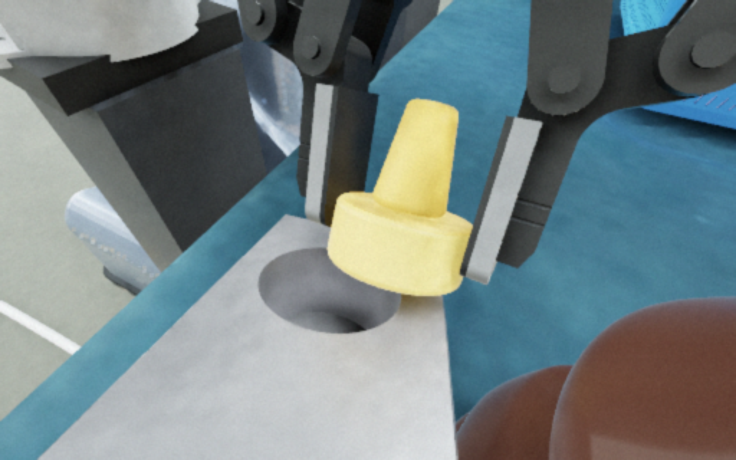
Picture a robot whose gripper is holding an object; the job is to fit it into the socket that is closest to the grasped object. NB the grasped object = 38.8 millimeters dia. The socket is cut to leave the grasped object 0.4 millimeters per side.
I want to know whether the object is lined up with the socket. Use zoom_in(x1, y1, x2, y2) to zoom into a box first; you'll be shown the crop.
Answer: zoom_in(140, 40, 560, 460)
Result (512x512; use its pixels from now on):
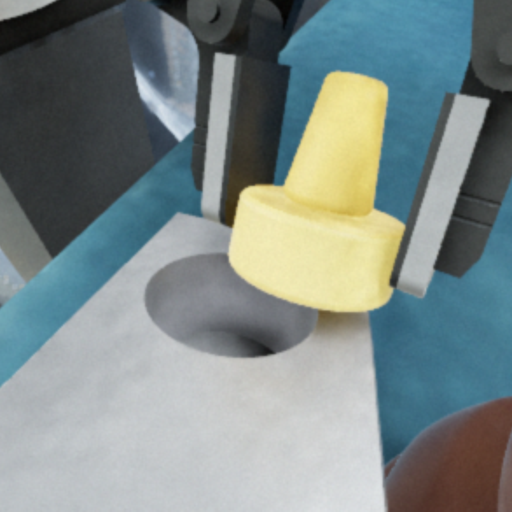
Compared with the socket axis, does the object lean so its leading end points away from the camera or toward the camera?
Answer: toward
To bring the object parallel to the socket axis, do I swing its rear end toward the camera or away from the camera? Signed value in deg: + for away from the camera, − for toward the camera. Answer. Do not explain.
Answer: -10
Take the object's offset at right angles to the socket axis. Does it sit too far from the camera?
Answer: Yes.
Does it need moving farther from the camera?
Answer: No.
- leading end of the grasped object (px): (307, 275)
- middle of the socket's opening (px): (234, 296)
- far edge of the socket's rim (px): (247, 256)
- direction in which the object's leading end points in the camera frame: [-0.22, 0.94, 0.25]
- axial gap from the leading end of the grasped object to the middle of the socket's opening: 6 mm
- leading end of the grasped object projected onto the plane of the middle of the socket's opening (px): (302, 296)
